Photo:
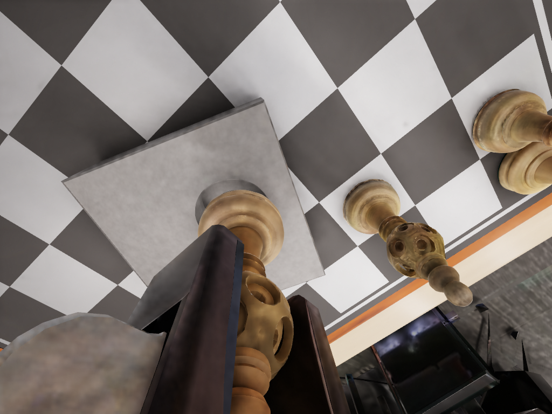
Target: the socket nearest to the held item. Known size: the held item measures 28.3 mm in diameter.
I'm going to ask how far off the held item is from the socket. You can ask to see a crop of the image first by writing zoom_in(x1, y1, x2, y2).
zoom_in(130, 110, 310, 290)
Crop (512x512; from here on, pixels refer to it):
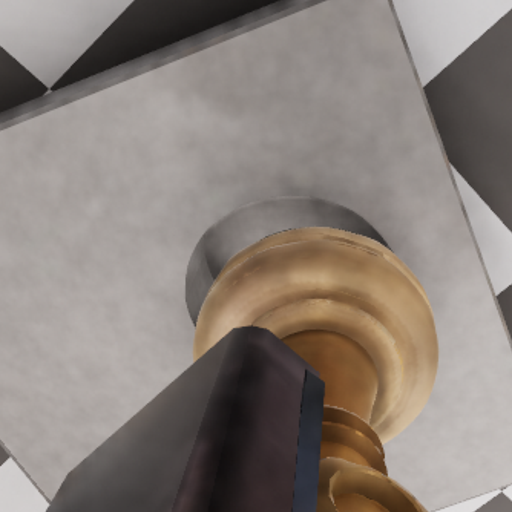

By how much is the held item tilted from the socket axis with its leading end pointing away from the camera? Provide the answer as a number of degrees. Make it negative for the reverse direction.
1

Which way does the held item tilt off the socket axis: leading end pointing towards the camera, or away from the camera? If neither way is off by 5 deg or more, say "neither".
neither

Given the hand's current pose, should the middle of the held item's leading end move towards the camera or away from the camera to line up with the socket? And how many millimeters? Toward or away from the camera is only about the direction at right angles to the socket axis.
away, 3 mm

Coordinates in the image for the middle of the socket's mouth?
x=296, y=296

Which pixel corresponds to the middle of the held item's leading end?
x=319, y=327

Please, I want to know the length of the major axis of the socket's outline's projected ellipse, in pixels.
219 px

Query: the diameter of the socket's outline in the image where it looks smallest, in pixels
189 px

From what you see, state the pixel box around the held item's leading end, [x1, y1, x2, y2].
[204, 223, 431, 420]

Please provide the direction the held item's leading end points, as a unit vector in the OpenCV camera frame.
[-0.09, -0.41, 0.91]

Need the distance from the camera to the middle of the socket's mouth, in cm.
10.4 cm

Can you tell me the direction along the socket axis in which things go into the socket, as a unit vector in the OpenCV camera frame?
[-0.10, -0.43, 0.90]

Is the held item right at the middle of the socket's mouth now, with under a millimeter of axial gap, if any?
no

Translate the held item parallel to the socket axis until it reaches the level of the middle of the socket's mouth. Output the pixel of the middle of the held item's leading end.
x=321, y=278
